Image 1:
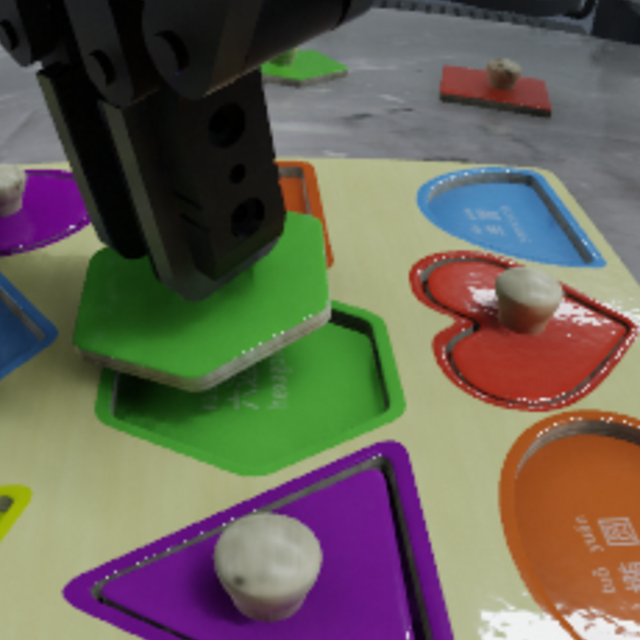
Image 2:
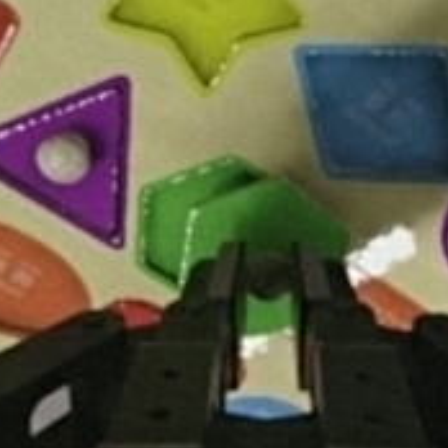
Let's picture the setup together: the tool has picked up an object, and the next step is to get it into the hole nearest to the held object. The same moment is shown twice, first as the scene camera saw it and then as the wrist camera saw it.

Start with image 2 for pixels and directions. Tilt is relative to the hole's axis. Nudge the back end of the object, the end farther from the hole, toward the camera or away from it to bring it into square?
Away from it
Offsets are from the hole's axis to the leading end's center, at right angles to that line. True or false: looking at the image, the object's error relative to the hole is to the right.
True
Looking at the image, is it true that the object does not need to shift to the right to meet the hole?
Yes
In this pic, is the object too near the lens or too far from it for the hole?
Too near
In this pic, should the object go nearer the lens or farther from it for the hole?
Farther
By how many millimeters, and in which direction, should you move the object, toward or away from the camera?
1.1 mm away from the camera
